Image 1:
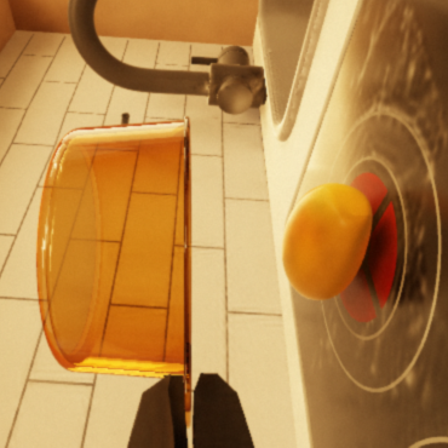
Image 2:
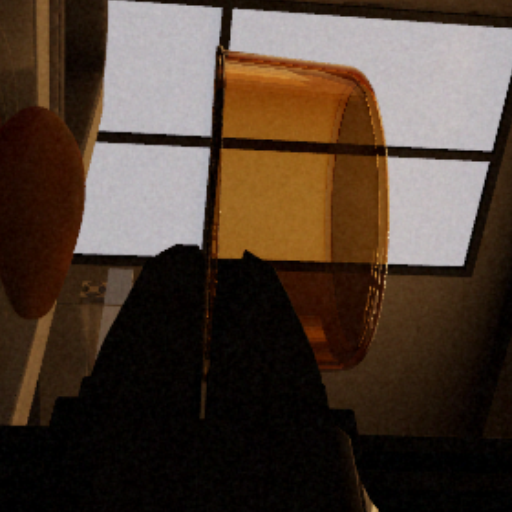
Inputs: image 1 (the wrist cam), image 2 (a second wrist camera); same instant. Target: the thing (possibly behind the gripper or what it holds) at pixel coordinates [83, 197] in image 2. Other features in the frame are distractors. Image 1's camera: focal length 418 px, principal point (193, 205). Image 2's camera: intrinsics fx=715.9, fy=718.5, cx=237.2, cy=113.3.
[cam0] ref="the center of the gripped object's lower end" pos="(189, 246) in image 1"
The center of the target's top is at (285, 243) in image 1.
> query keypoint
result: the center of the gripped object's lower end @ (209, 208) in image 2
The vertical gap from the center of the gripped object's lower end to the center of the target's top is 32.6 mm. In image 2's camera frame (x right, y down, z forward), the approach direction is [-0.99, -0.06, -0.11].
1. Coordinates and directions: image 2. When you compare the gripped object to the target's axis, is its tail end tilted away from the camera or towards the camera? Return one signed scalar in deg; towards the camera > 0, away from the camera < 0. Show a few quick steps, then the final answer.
If it were straight, the gripped object would be seen about 94° from end-on
It's seen about 91° from end-on
Its tail end leans 94 - 91 = 3° towards the camera, so its leading end points away from the camera
Final answer: +3

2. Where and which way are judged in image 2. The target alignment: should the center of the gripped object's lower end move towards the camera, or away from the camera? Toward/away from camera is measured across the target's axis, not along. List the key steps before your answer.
Image 2: leading end at (209, 208), target at (83, 197)
Image 1: leading end at (189, 246), target at (285, 243)
Let g be the gap along the axis, d the offset away from image 2's camera, and s the offset downward in image 2
s ≈ 1.5 mm
In image 2 it looks 32.2 mm out along the axis: 1.0 g + 0.1 d = 32.2
In image 1 it looks 2.9 mm across the axis (down is positive): -0.99 d - 0.14 s = 2.9
Solving: g = 32.5 mm, d = -3.1 mm
Final answer: away
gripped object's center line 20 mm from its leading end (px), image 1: (129, 246)
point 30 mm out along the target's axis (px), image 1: (197, 237)
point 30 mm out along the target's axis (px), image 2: (198, 202)
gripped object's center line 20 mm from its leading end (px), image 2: (285, 211)
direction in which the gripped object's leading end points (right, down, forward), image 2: [-1.00, -0.04, -0.04]
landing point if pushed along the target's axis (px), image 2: (82, 203)
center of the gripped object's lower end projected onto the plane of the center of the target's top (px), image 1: (286, 252)
